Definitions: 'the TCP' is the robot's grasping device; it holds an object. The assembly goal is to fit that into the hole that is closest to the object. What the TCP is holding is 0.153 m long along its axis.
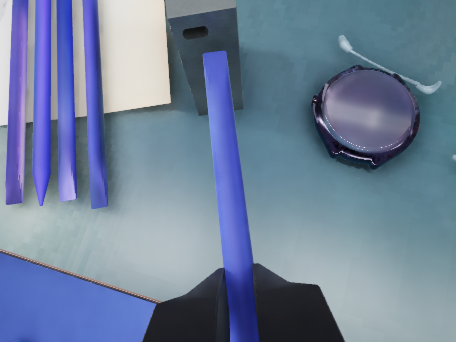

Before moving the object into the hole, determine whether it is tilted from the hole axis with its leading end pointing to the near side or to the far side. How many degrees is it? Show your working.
If it were straight, the object would be seen about 58° from end-on
It's seen about 50° from end-on
Its rear end leans 58 - 50 = 8° to the near side, so its leading end points to the far side
So: Far side, 8°
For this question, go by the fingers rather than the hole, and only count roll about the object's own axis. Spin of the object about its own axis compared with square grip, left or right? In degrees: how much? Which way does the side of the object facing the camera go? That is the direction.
Right, 1°
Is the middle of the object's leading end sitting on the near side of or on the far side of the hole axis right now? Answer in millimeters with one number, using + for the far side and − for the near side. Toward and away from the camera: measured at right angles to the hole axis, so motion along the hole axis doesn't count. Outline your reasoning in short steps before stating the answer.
Leading end at (214, 52), hole at (195, 33)
Gap along the axis ≈ 7.3 mm
Pushed straight in, it lands at (211, 34)
Its miss has a component of 3.9 px to the far side
Scale that way ≈ 1.69 px/mm
Offset = 3.9 / 1.69 = 2.3 mm
So: 2.3
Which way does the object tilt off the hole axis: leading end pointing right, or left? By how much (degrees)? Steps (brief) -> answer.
Leading end at (214, 52)
50 mm back along its center line: (229, 183)
If it were straight, that would be at (234, 190)
The difference has a component of 4.3 px left
At about 3.28 px/mm, that's 4.3 / 3.28 = 1.3 mm
Its rear end leans asin(1.3 / 50) = 1° that way, so its leading end points right
So: Right, 1°
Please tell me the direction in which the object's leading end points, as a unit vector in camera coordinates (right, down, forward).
[-0.09, -0.89, 0.44]
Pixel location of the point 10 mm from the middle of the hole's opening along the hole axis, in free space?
(198, 57)
